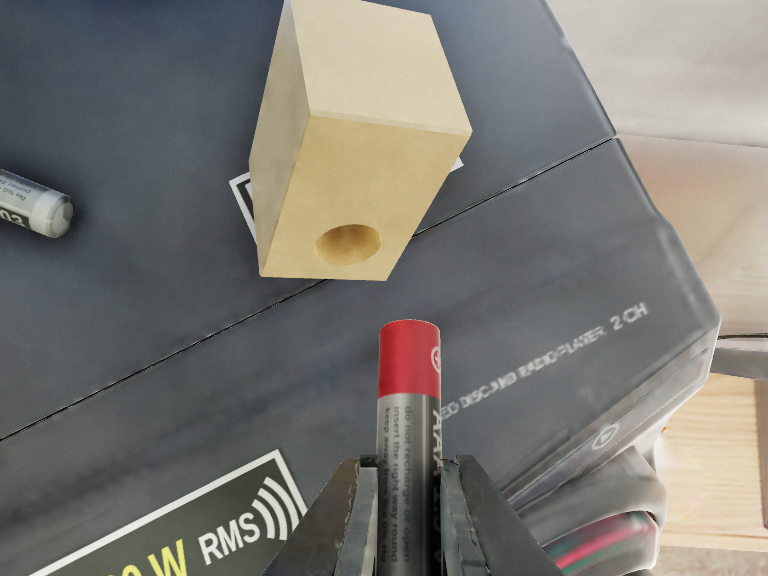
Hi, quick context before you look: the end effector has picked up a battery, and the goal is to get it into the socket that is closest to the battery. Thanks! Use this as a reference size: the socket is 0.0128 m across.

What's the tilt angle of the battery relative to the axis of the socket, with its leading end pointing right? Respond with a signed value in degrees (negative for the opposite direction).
13

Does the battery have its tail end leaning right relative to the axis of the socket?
no

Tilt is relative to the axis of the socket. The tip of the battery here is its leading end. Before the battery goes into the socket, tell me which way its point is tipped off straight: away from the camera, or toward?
Toward

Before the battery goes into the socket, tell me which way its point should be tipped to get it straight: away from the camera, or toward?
Away

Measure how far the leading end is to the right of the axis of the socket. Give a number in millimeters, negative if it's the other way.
8

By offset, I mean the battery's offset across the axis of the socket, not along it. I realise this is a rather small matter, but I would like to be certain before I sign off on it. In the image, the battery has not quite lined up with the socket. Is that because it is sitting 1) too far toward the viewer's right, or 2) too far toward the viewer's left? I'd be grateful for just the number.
1

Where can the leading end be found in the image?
(409, 322)

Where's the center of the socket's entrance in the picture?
(348, 245)

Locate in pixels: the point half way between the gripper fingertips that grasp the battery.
(409, 489)

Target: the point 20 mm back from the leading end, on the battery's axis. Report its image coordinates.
(408, 440)

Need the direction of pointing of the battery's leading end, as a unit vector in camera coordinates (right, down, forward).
[0.03, -0.90, 0.43]

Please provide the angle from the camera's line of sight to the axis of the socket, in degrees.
54

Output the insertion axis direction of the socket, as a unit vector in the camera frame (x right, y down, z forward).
[-0.18, -0.84, 0.52]

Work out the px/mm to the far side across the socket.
3.1

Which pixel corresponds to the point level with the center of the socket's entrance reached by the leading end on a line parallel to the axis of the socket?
(389, 236)
